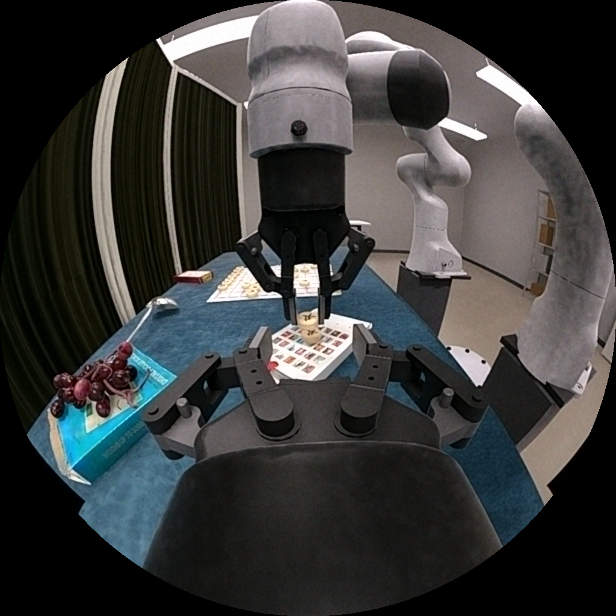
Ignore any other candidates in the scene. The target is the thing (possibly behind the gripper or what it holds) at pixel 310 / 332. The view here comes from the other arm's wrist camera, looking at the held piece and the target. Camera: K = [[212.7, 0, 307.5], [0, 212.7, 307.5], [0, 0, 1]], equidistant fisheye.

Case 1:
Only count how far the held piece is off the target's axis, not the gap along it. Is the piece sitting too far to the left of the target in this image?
Yes
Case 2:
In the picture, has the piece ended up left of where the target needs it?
Yes
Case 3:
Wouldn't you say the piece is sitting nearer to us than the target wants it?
Yes
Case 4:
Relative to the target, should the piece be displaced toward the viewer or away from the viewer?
Away from the viewer
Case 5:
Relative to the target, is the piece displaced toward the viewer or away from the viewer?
Toward the viewer
